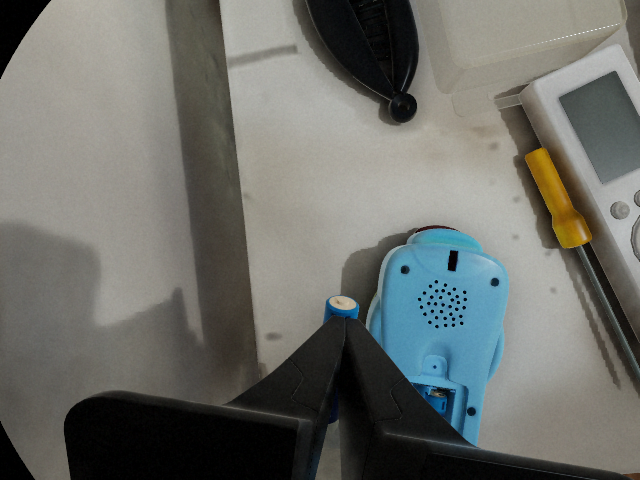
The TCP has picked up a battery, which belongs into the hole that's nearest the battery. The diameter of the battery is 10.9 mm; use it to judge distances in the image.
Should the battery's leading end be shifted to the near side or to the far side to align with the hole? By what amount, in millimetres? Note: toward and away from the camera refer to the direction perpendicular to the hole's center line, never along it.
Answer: 2 mm to the far side

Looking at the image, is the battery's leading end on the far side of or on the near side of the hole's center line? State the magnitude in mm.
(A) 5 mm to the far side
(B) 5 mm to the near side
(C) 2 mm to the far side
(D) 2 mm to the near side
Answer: D

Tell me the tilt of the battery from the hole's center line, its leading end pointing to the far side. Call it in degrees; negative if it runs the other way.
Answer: -9

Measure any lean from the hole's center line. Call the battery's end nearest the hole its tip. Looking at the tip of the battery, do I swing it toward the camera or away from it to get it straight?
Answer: Away
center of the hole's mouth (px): (322, 419)
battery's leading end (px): (324, 413)
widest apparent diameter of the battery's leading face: 30 px
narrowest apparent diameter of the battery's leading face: 23 px
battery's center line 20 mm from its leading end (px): (331, 368)
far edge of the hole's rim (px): (325, 405)
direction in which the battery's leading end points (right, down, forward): [-0.12, 0.93, 0.33]
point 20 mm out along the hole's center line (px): (329, 382)
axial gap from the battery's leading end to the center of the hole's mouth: 6 mm
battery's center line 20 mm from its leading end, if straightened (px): (331, 375)
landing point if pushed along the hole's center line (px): (322, 423)
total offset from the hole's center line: 2 mm
